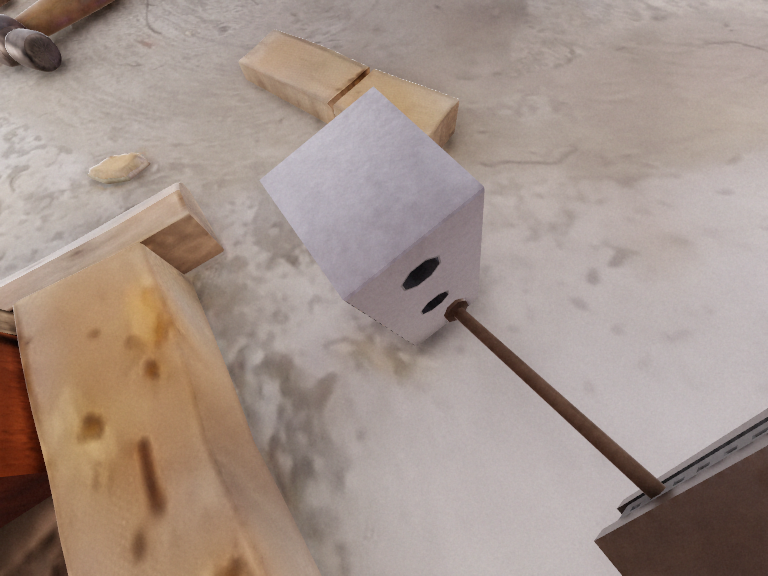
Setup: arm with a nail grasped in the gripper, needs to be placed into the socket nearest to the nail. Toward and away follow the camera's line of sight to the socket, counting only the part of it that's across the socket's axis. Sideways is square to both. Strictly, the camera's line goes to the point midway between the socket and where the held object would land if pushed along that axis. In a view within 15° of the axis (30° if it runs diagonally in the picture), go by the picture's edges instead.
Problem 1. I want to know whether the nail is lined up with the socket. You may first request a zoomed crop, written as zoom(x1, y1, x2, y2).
zoom(380, 220, 600, 440)
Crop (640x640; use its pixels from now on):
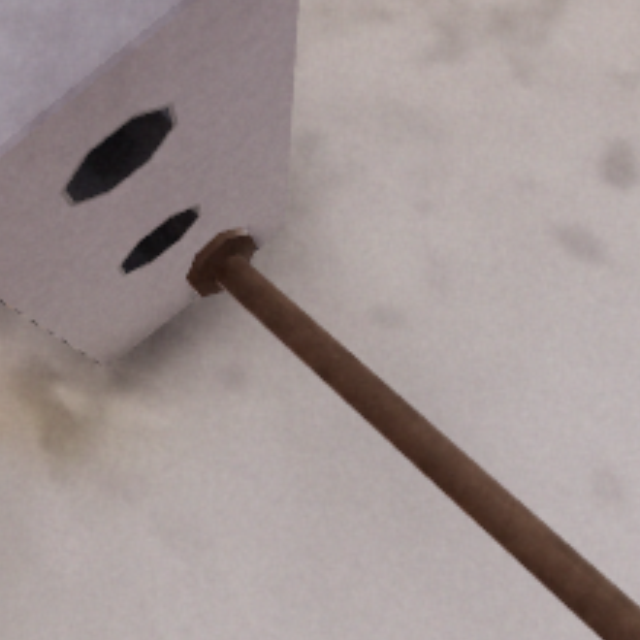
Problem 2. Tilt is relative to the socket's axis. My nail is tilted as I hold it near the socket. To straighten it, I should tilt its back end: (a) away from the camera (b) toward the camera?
a
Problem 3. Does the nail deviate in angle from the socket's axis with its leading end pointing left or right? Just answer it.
left
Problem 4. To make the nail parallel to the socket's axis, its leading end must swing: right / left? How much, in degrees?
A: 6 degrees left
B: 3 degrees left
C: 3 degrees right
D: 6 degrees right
D
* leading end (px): (217, 259)
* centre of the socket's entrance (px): (120, 156)
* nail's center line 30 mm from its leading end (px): (547, 556)
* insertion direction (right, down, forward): [-0.57, -0.73, 0.37]
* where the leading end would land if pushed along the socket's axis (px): (126, 152)
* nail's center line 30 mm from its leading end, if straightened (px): (498, 587)
